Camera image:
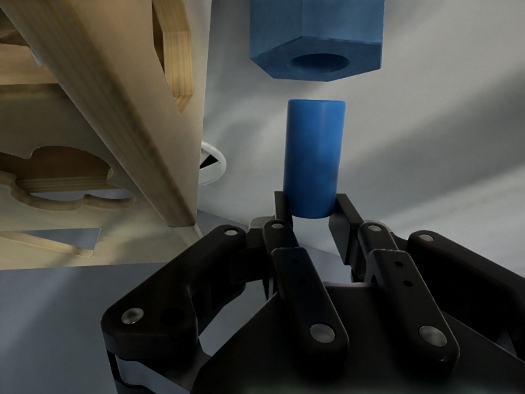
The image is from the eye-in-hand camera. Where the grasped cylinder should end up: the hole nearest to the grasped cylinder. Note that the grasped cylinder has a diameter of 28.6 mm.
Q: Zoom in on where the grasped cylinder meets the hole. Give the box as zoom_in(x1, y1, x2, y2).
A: zoom_in(200, 0, 470, 270)
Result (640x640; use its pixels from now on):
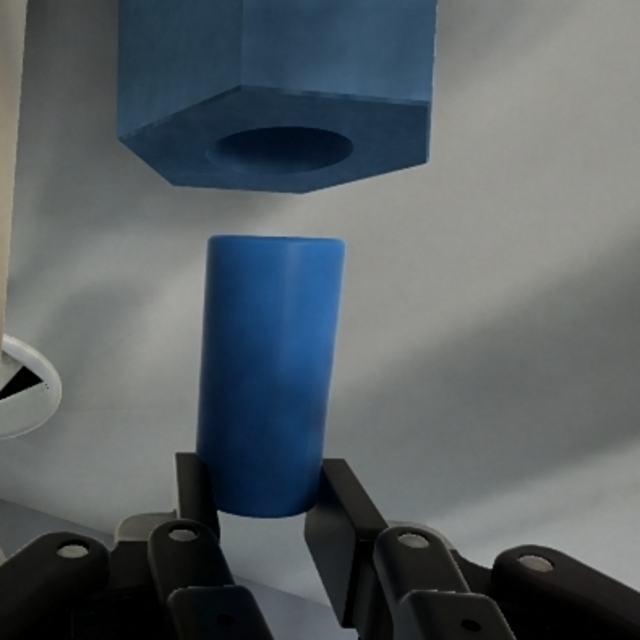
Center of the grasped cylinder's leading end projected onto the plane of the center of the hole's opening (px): [279, 156]
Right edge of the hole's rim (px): [353, 150]
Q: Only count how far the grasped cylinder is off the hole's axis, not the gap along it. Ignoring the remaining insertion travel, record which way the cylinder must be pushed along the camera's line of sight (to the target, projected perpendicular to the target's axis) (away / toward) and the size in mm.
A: Toward, 2.3 mm
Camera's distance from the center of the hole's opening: 16.0 cm
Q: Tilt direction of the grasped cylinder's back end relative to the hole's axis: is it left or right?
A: Left
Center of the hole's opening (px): [278, 152]
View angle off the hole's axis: 73 deg
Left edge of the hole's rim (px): [206, 155]
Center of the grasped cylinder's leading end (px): [276, 236]
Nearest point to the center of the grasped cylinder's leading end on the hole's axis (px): [275, 234]
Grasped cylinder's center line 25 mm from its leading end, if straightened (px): [272, 358]
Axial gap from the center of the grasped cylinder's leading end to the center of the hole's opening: 15.9 mm
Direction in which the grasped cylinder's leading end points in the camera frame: [0.03, -0.95, -0.31]
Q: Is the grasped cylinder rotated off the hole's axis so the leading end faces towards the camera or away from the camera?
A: Towards
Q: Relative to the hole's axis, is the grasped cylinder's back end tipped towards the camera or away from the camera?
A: Away
